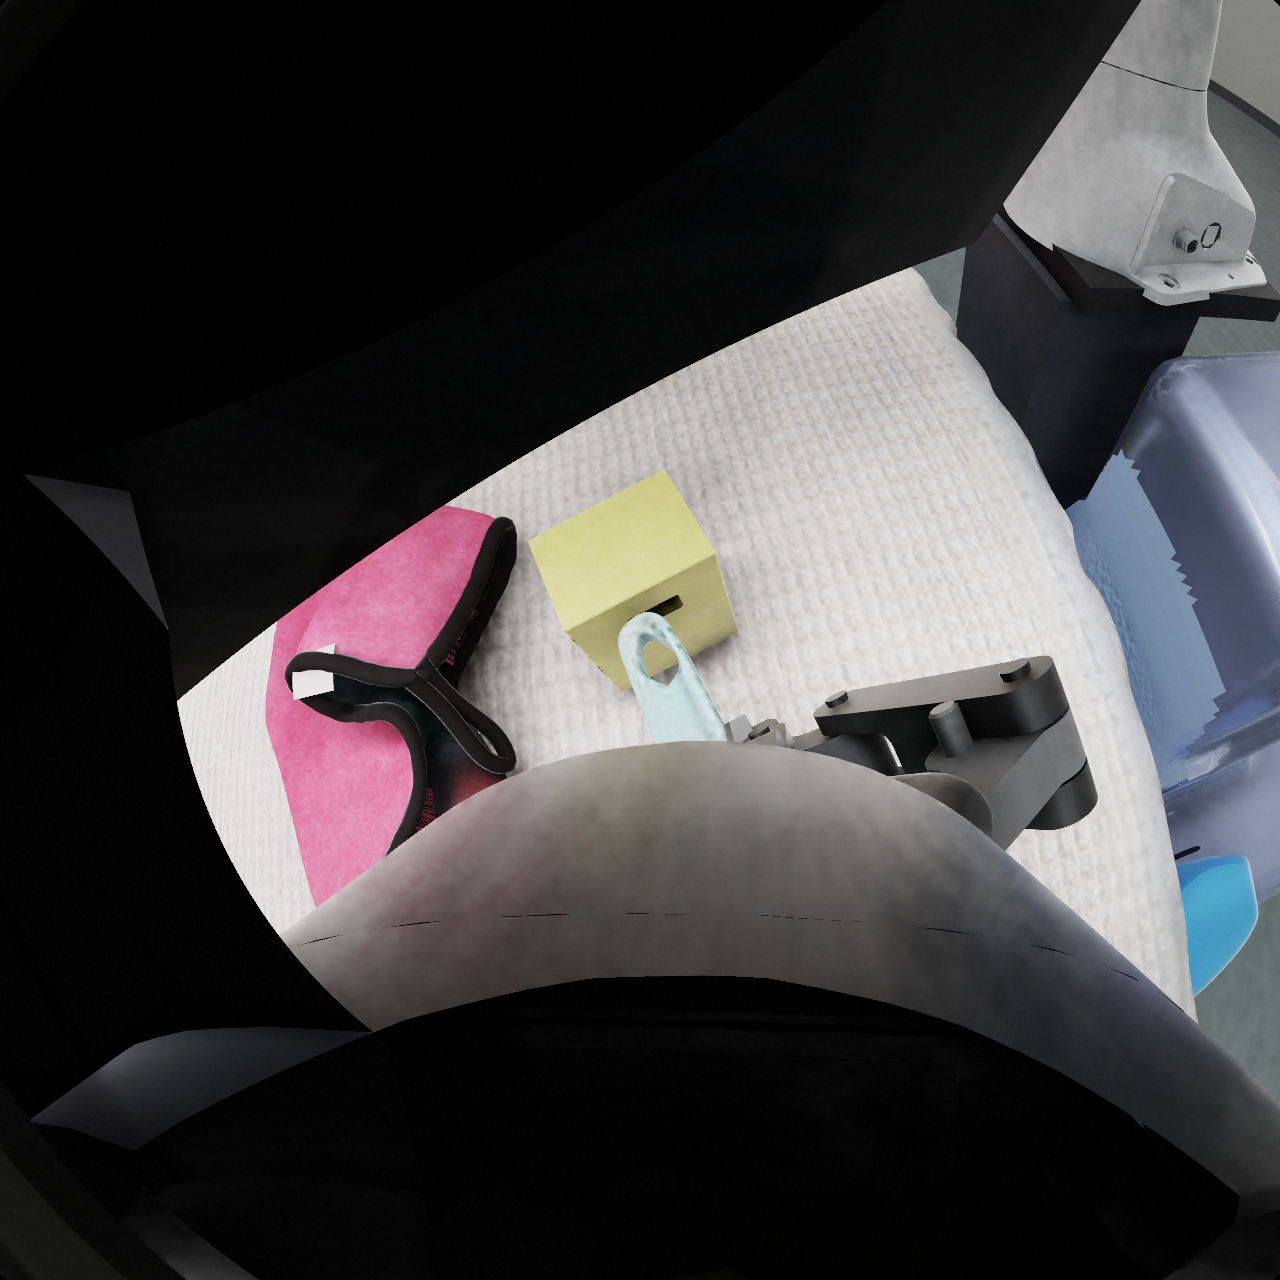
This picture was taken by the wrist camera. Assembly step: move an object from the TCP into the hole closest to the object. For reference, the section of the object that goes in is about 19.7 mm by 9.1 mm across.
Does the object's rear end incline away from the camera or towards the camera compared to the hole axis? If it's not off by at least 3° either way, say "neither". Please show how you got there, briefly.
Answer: If it were straight, the object would be seen about 62° from end-on
It's seen about 61° from end-on
Its rear end leans 62 - 61 = 1° towards the camera, so its leading end points away from the camera
So: neither
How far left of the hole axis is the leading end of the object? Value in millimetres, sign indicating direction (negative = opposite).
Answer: 6.2
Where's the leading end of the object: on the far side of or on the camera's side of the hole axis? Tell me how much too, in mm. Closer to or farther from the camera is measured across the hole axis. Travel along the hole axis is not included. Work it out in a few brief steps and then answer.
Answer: Leading end at [638, 620], hole at [655, 613]
Gap along the axis ≈ 6.3 mm
Pushed straight in, it lands at [631, 605]
Its miss has a component of 17.6 px towards the camera
Scale that way ≈ 1.41 px/mm
Offset = 17.6 / 1.41 = 12.5 mm
So: 12.5 mm to the camera's side
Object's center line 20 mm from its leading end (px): [662, 670]
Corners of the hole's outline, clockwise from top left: [625, 621], [678, 593], [683, 606], [633, 632]
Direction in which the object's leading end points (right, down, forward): [-0.37, -0.81, 0.46]
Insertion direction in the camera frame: [-0.39, -0.81, 0.45]
